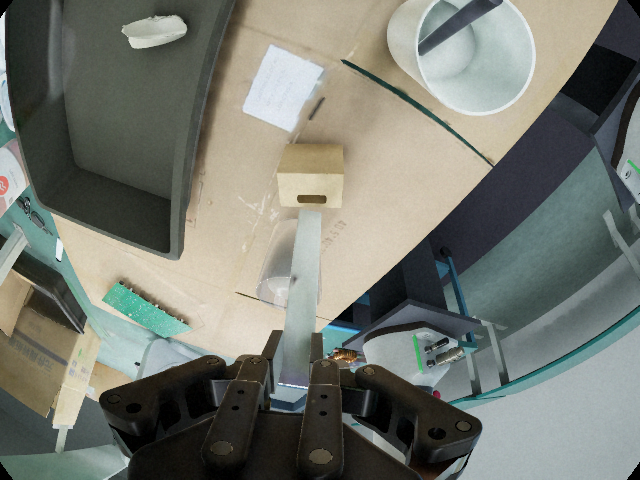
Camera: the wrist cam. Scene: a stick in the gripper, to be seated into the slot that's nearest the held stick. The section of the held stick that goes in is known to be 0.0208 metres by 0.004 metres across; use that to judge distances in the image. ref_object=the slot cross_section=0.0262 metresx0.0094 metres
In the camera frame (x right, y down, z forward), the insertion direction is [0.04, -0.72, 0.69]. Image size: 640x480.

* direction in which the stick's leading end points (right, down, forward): [0.05, -0.74, 0.68]
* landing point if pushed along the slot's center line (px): (310,211)
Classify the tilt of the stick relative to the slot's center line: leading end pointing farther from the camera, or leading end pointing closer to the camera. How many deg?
closer, 1°
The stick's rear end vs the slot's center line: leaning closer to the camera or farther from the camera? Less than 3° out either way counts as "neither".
neither
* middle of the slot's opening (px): (311,199)
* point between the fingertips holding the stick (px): (297,346)
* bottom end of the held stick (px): (310,212)
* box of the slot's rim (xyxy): [296, 194, 326, 203]
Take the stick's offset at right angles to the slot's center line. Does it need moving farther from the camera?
No.
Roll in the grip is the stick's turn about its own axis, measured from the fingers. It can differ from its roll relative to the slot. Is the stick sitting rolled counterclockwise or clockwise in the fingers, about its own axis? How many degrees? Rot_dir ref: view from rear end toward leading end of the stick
clockwise, 6°
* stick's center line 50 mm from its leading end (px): (305,255)
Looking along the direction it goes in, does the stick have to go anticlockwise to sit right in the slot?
Yes
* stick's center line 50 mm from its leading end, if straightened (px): (305,254)
